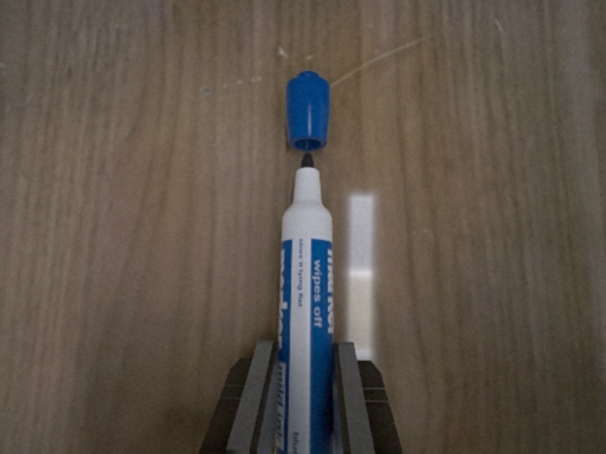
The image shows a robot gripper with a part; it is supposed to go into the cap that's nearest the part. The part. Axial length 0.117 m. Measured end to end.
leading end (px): (306,151)
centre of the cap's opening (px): (307,144)
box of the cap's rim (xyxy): [294, 139, 321, 149]
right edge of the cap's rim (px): (321,144)
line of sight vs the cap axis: 67.9 degrees
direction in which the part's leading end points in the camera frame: [0.01, -0.97, 0.24]
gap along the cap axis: 3.7 mm
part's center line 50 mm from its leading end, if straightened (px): (305,282)
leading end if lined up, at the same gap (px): (307,153)
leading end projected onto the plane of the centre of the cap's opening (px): (306,142)
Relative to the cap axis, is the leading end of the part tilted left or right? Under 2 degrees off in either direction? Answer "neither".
neither
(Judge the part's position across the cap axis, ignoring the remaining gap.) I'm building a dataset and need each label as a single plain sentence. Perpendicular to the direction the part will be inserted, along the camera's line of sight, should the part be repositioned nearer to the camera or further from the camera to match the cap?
It should be repositioned further from the camera.
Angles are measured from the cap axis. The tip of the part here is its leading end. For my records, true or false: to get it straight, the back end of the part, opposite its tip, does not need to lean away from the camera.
False
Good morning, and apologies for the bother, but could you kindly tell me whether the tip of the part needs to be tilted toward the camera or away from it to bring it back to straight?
Toward
